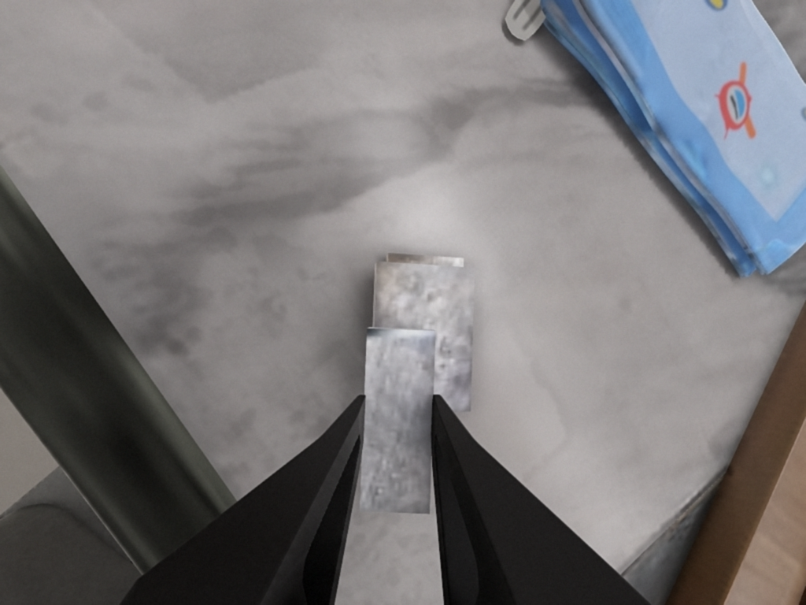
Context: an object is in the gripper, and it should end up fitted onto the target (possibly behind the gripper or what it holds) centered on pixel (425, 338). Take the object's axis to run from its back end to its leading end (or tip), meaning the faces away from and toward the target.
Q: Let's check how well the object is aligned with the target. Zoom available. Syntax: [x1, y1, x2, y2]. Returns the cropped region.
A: [200, 135, 670, 605]
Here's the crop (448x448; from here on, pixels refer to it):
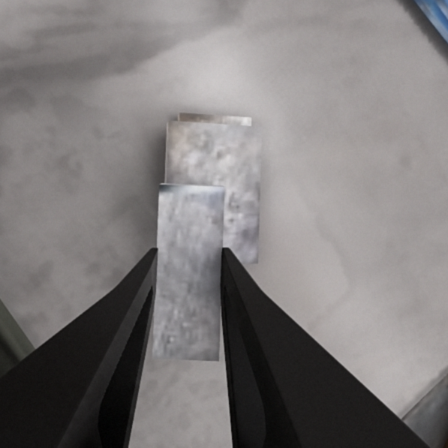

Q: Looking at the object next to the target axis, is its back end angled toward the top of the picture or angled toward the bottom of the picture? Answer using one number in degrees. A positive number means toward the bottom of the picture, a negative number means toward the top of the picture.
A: -0.7

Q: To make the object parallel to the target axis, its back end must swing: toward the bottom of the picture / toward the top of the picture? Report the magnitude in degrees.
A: 0.7 degrees down

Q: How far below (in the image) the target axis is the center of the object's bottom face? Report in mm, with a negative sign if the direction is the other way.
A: +30.9

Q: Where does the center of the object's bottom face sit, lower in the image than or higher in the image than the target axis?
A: lower

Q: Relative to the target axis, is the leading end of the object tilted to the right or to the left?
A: right

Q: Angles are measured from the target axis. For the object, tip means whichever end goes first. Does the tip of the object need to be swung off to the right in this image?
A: No.
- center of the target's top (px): x=214, y=194
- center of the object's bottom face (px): x=189, y=264
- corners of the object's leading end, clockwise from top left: x=161, y=183, x=222, y=185, x=217, y=347, x=155, y=345
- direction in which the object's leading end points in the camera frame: [0.01, 0.03, 1.00]
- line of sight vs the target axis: 16.5 degrees
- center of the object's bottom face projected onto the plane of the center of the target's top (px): x=185, y=256
